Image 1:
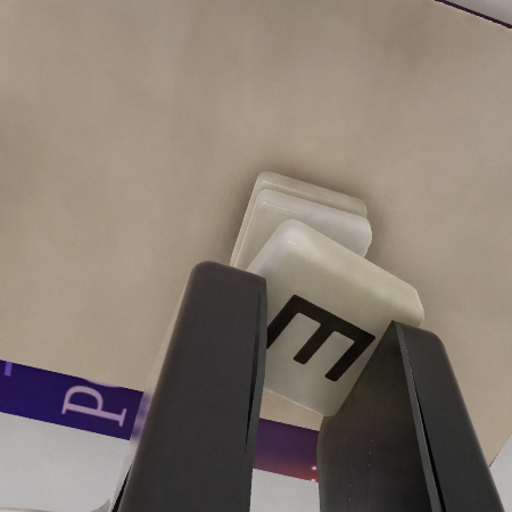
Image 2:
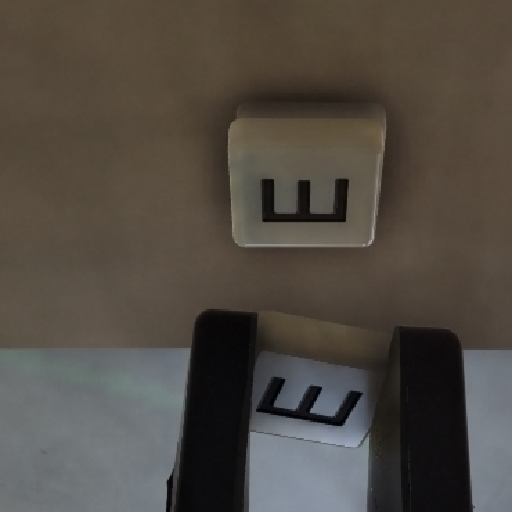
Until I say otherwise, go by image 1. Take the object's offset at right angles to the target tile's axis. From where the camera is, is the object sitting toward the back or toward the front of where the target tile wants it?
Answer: front
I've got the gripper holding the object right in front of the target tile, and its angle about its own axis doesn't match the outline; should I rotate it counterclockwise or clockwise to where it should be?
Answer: Rotate it 16° counterclockwise.
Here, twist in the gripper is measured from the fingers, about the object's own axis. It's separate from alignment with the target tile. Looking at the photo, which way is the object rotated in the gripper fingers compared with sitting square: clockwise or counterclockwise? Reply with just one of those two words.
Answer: clockwise
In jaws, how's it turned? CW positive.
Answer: +12°
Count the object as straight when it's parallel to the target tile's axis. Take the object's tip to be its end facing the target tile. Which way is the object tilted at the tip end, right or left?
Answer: Left
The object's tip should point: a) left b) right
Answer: b
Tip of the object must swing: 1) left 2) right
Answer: 2
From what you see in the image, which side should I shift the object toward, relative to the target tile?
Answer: The left
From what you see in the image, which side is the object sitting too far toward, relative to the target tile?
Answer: The right
